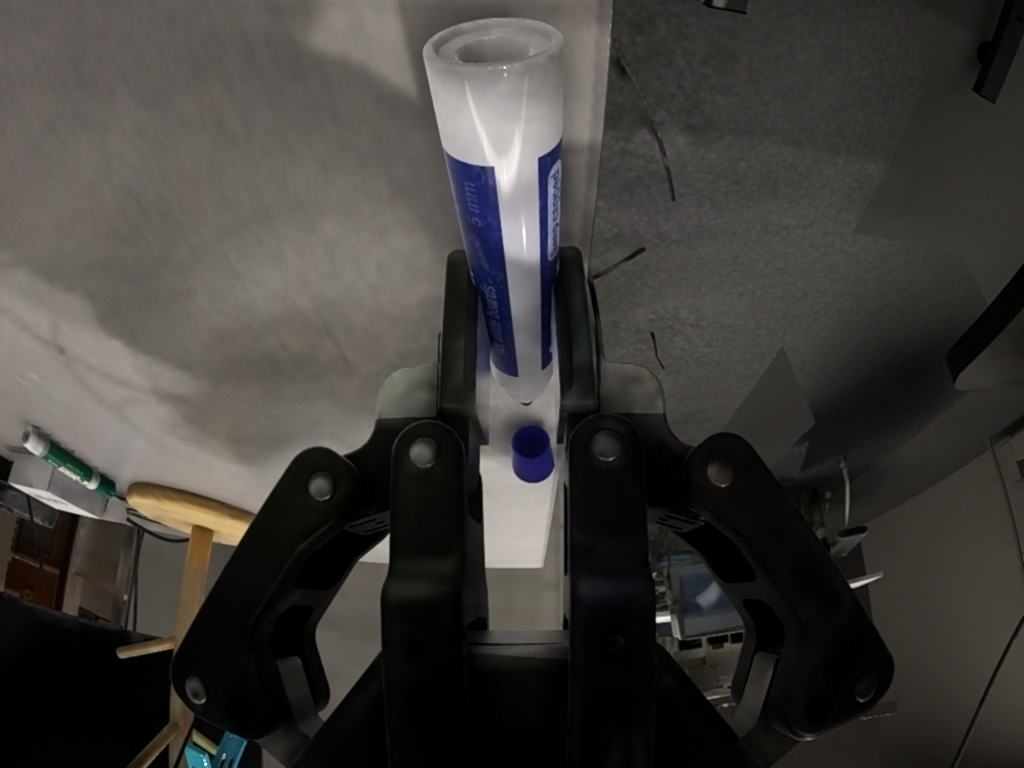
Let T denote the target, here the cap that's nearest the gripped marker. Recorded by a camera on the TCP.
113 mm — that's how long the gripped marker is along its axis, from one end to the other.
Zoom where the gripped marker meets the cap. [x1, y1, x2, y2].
[430, 310, 640, 520]
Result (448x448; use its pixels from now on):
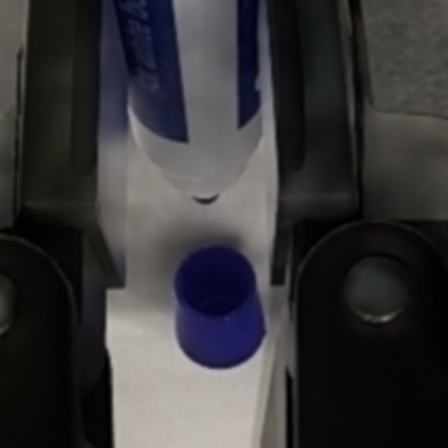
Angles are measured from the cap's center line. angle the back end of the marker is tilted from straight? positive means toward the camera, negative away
+6°
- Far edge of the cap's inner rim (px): (211, 249)
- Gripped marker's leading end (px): (206, 196)
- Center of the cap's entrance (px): (215, 282)
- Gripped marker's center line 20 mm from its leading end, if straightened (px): (198, 123)
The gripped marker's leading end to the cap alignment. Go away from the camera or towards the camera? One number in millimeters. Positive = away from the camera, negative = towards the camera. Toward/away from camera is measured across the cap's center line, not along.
3.2
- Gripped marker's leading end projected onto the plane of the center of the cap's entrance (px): (218, 297)
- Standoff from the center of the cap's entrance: 38.2 mm
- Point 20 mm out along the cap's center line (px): (209, 233)
